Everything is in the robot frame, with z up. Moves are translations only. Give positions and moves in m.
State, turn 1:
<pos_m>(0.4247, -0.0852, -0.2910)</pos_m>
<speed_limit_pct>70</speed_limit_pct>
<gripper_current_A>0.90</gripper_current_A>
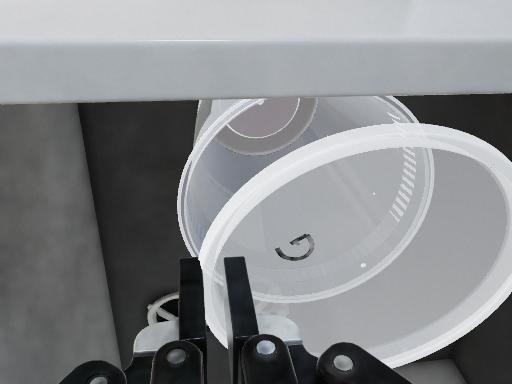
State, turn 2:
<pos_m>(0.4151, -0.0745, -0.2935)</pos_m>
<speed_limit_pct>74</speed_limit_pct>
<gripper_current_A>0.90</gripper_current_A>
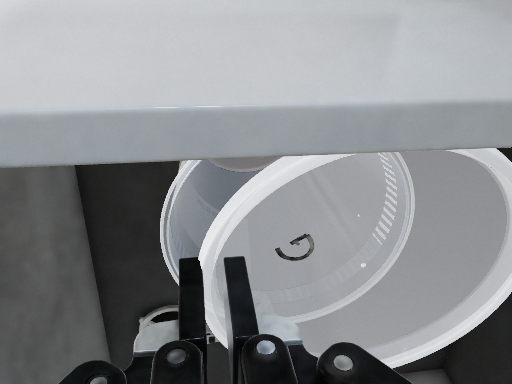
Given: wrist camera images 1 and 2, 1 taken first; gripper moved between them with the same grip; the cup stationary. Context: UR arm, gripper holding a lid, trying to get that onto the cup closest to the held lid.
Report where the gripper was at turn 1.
(0.4247, -0.0852, -0.2910)
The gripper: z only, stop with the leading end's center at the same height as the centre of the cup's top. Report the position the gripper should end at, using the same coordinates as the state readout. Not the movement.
(0.4151, -0.0745, -0.3374)
